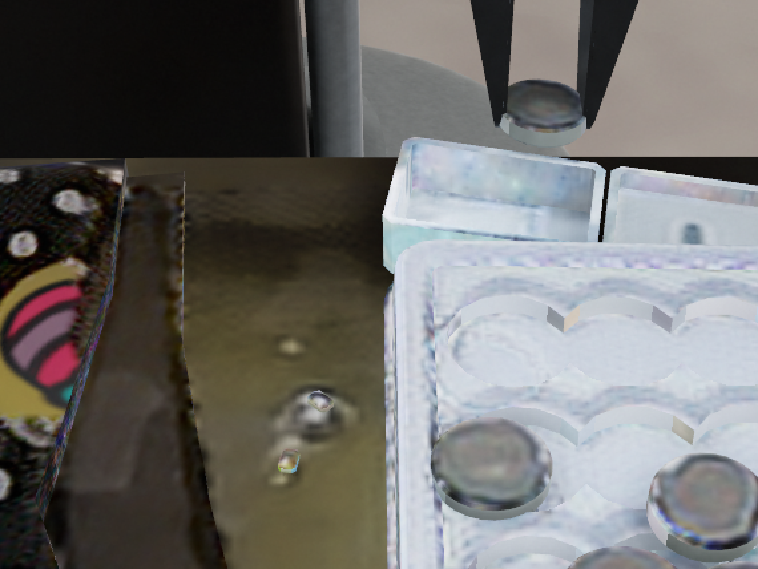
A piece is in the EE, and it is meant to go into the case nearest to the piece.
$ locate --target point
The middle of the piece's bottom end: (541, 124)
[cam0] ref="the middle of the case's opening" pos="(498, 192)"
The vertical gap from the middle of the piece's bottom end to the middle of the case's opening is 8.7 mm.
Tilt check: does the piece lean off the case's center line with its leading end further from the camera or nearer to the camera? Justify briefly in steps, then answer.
If it were straight, the piece would be seen about 54° from end-on
It's seen about 55° from end-on
Its top leans 55 - 54 = 1° further from the camera, so its leading end points nearer to the camera
Answer: Nearer
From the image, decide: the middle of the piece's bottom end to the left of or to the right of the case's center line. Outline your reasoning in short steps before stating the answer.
Leading end at (541, 124), case at (498, 192)
Gap along the axis ≈ 8.7 mm
Pushed straight in, it lands at (537, 179)
Its miss has a component of 37.9 px to the right
Scale that way ≈ 7.67 px/mm
Offset = 37.9 / 7.67 = 4.9 mm
Answer: Right
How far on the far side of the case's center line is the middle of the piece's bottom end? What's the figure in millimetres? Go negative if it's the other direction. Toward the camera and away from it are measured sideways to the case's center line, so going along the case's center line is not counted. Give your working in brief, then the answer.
Leading end at (541, 124), case at (498, 192)
Gap along the axis ≈ 8.7 mm
Pushed straight in, it lands at (537, 179)
Its miss has a component of 17.0 px further from the camera
Scale that way ≈ 4.87 px/mm
Offset = 17.0 / 4.87 = 3.5 mm
Answer: 3.5
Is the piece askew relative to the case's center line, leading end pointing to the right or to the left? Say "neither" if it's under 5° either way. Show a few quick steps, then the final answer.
Leading end at (541, 124)
10 mm back along its center line: (547, 55)
If it were straight, that would be at (547, 56)
The difference has a component of 0.6 px to the left
At about 8.25 px/mm, that's 0.6 / 8.25 = 0.1 mm
Its top leans asin(0.1 / 10) = 1° that way, so its leading end points to the right
Answer: neither
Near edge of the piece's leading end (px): (540, 151)
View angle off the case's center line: 51°
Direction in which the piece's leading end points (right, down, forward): [-0.14, 0.65, 0.74]
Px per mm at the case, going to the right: 7.7
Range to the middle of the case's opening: 18.3 cm
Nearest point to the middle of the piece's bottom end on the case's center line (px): (501, 137)
